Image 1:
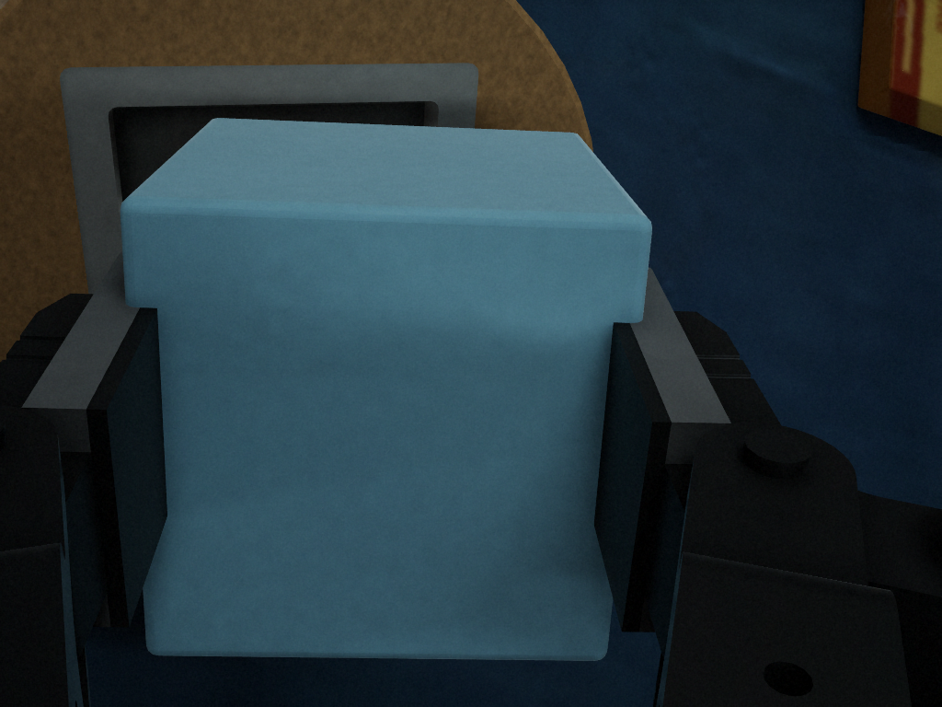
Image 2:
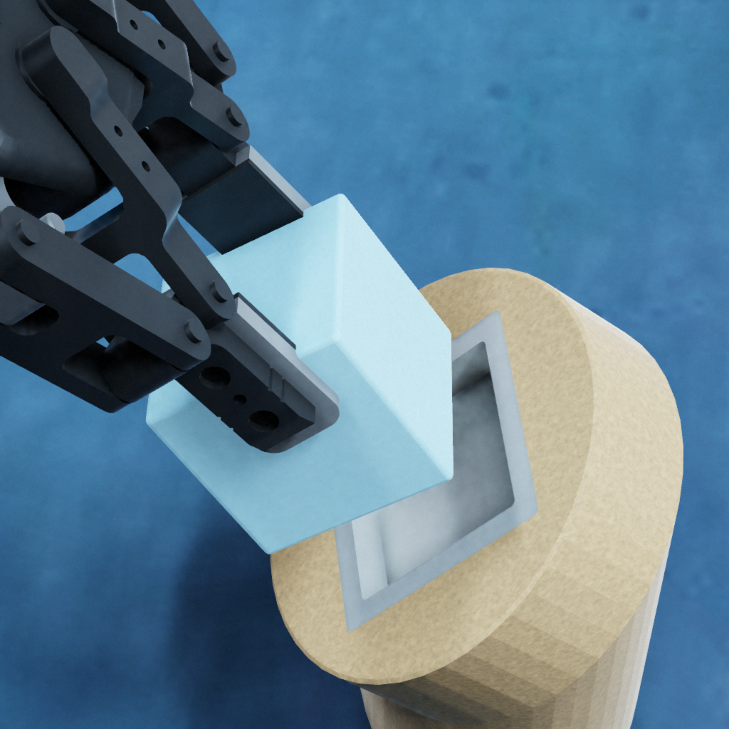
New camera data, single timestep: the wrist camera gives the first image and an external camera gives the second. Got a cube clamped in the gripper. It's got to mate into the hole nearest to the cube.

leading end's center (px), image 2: [361, 443]
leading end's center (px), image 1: [392, 301]
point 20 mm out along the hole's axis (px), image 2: [367, 439]
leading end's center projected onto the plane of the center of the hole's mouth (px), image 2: [456, 493]
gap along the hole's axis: 33 mm
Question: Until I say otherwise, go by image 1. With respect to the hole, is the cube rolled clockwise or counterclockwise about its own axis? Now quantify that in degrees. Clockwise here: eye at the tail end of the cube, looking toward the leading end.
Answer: 1° clockwise
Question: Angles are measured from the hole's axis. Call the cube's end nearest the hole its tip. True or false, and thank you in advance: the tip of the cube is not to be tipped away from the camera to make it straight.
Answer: True
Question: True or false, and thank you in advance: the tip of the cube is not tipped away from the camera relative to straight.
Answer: False
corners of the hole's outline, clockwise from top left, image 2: [340, 438], [484, 339], [515, 503], [362, 601]
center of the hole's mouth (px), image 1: [282, 249]
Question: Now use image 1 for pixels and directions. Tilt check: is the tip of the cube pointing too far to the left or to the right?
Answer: right
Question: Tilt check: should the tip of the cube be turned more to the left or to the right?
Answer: left
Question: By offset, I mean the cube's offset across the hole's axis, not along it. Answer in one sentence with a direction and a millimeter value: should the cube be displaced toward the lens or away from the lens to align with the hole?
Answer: It should be displaced 6 mm away from the lens.
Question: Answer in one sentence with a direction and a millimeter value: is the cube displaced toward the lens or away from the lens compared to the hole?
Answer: It is displaced 6 mm toward the lens.
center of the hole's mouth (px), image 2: [423, 469]
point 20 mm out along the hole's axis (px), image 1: [294, 311]
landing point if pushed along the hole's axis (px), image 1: [358, 198]
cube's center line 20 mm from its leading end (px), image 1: [389, 350]
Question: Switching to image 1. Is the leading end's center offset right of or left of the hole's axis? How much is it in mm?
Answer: 14 mm right
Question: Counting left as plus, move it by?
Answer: 14 mm
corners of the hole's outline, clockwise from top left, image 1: [107, 107], [439, 100], [424, 363], [138, 384]
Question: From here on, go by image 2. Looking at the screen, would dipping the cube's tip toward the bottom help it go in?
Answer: No
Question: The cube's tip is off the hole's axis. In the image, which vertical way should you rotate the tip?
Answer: Up
